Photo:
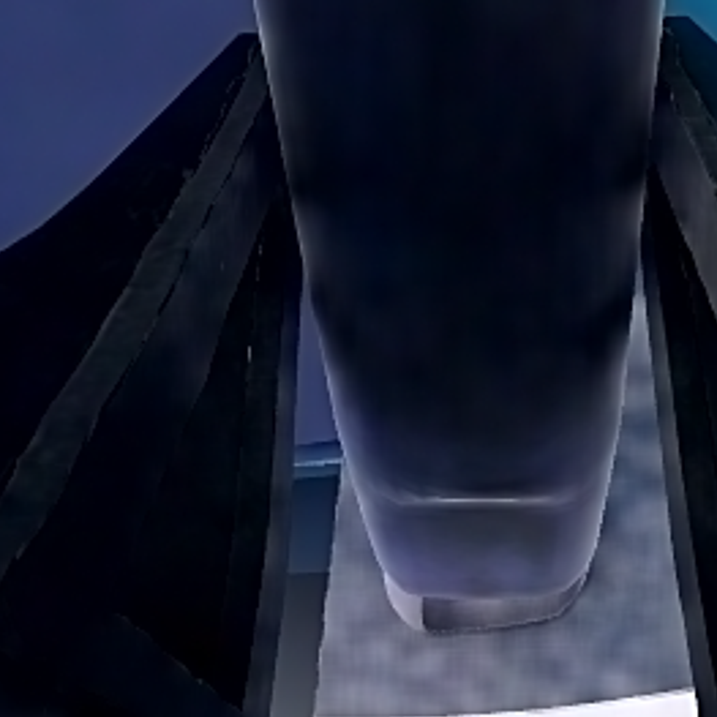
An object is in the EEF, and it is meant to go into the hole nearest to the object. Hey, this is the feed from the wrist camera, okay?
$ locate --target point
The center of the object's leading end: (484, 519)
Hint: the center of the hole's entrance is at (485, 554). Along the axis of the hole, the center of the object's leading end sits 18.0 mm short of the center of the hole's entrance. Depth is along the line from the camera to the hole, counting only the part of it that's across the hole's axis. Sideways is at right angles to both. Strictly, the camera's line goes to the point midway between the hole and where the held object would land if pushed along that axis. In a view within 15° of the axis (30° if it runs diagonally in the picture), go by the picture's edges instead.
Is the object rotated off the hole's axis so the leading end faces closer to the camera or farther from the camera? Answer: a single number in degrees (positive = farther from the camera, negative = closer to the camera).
13

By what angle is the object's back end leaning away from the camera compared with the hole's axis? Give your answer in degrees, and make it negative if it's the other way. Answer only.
-13

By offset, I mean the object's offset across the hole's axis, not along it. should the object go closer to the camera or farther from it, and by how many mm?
farther from the camera, 4.8 mm

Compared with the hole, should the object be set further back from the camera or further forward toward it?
Further back

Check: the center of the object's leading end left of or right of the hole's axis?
right

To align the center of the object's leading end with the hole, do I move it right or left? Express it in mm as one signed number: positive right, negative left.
-3.0

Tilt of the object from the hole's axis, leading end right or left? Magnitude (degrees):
left, 10°

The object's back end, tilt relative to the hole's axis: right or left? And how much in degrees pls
right, 10°

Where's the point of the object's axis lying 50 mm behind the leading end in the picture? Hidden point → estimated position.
(476, 369)

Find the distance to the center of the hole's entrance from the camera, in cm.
19.1 cm

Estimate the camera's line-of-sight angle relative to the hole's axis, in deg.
30°

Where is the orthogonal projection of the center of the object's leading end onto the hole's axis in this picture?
(451, 508)

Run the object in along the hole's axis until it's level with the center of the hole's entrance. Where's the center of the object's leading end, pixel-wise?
(516, 564)

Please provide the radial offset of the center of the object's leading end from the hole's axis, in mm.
5.7 mm
